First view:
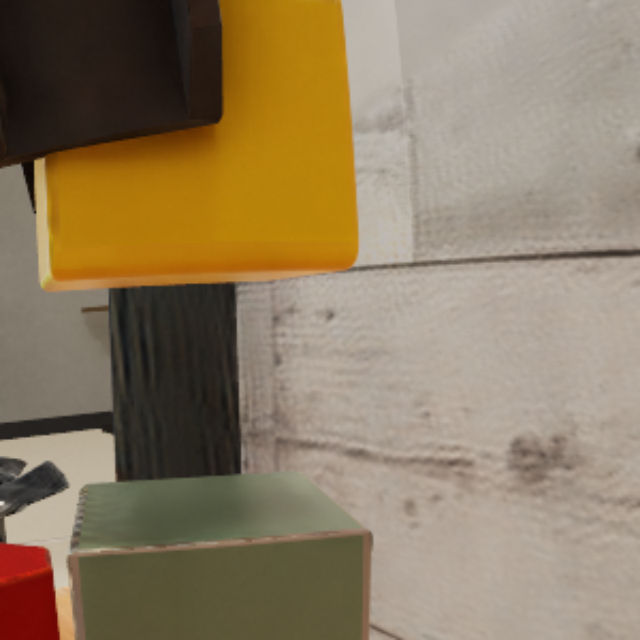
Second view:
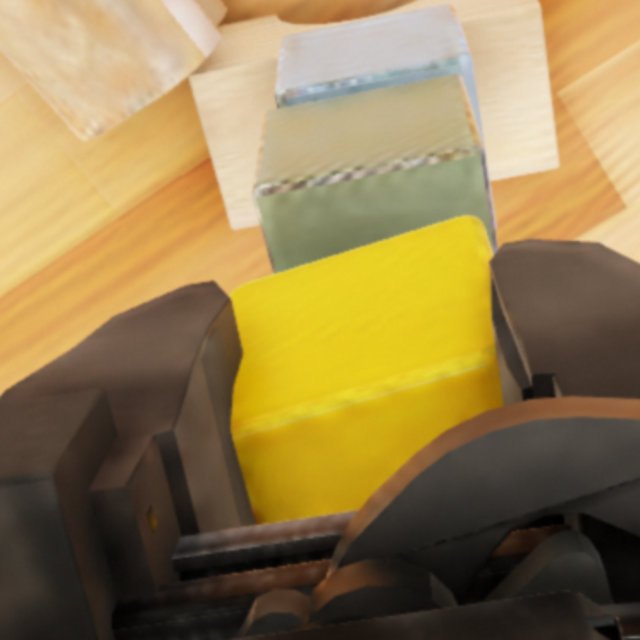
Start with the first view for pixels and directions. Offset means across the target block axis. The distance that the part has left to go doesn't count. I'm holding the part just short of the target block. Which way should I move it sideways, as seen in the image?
Right.

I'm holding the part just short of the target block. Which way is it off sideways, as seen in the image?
Left.

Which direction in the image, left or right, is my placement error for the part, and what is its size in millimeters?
Left, 1.7 mm
